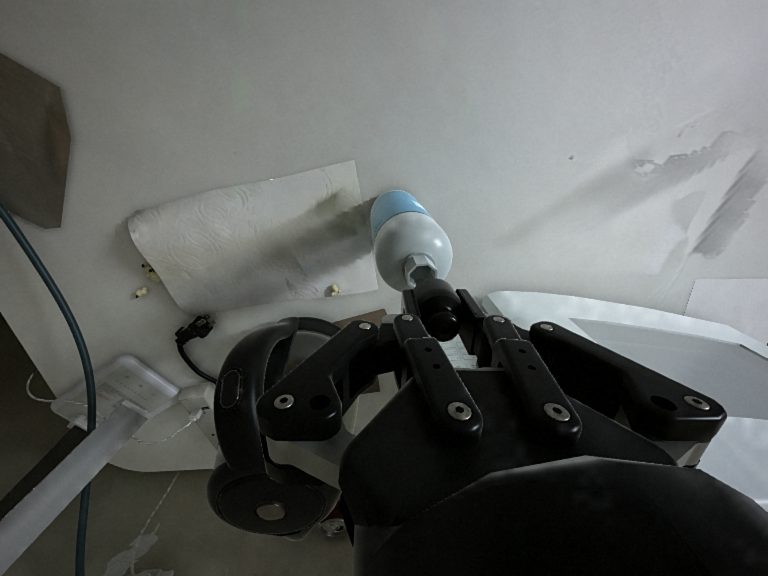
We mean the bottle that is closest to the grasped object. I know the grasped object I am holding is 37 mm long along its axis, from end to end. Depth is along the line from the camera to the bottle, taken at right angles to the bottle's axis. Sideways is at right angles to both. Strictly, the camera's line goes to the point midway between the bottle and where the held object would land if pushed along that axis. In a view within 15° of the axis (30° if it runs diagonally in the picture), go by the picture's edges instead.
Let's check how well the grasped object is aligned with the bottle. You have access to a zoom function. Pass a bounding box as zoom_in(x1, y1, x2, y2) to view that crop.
zoom_in(390, 240, 510, 360)
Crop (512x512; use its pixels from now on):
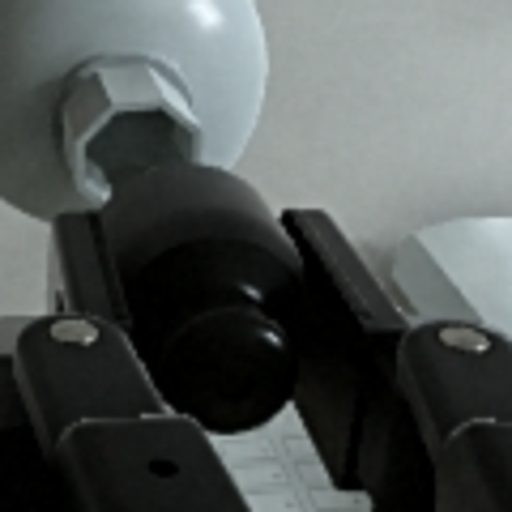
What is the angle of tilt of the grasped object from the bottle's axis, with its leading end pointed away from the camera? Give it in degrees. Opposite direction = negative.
5
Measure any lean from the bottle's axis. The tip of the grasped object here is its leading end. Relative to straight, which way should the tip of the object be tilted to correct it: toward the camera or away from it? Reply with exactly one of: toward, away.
toward
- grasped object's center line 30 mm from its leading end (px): (222, 357)
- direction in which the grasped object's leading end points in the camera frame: [-0.02, -0.39, 0.92]
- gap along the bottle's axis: 33.4 mm
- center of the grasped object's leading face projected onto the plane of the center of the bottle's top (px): (136, 152)
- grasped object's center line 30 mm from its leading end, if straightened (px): (233, 373)
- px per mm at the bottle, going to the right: 6.1
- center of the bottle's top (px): (139, 160)
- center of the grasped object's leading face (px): (179, 251)
